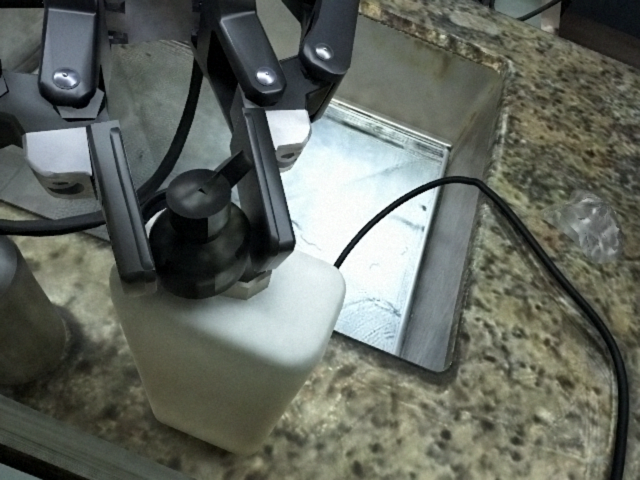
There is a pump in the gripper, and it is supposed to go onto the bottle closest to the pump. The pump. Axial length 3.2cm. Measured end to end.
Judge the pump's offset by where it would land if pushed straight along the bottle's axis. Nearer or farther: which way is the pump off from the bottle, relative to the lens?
Nearer

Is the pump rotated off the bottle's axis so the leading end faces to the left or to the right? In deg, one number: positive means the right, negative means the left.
1
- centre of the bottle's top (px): [241, 255]
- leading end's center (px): [202, 259]
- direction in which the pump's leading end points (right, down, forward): [-0.19, 0.50, 0.84]
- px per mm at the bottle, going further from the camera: 3.2
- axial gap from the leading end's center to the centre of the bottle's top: 1 mm
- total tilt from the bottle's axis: 1°
